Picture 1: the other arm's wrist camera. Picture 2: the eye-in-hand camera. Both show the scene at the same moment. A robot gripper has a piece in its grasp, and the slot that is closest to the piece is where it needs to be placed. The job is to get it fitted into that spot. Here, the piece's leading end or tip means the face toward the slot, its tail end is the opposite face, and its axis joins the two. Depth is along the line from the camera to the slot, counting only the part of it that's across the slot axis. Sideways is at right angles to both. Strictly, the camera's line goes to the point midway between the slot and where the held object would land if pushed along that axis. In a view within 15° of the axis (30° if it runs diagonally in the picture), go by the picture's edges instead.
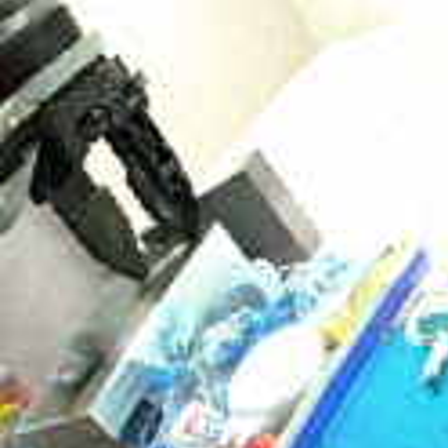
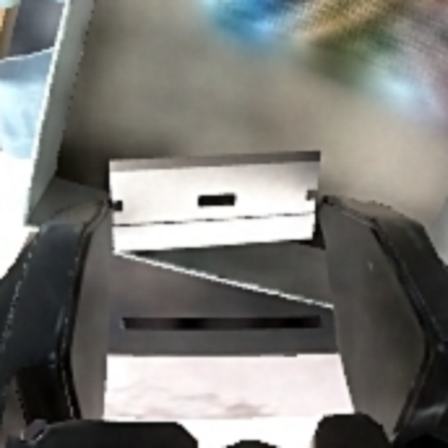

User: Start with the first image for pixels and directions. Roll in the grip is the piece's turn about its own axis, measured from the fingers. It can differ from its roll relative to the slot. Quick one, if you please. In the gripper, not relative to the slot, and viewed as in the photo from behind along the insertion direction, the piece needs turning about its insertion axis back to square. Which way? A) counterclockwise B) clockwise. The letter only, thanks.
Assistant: B

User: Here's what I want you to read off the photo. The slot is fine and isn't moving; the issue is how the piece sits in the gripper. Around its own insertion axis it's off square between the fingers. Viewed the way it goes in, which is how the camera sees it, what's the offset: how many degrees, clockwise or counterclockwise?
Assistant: 6 degrees counterclockwise

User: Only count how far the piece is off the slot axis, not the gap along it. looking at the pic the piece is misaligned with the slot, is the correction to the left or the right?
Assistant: to the left

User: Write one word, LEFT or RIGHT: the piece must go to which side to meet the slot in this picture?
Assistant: LEFT

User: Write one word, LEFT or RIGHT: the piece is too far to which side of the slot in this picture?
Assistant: RIGHT

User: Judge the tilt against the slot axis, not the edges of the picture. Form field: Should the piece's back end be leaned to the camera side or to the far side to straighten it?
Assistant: The back end should be leaned 2° to the far side.

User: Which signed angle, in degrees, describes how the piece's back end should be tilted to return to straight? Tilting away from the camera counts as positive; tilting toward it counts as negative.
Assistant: +2°

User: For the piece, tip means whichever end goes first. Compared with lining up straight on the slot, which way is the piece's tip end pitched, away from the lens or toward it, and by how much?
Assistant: Away from the lens, 2°

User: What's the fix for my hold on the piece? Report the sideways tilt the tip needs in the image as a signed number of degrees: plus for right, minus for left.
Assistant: -5°

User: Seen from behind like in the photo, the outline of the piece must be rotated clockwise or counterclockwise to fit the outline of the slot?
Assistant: clockwise
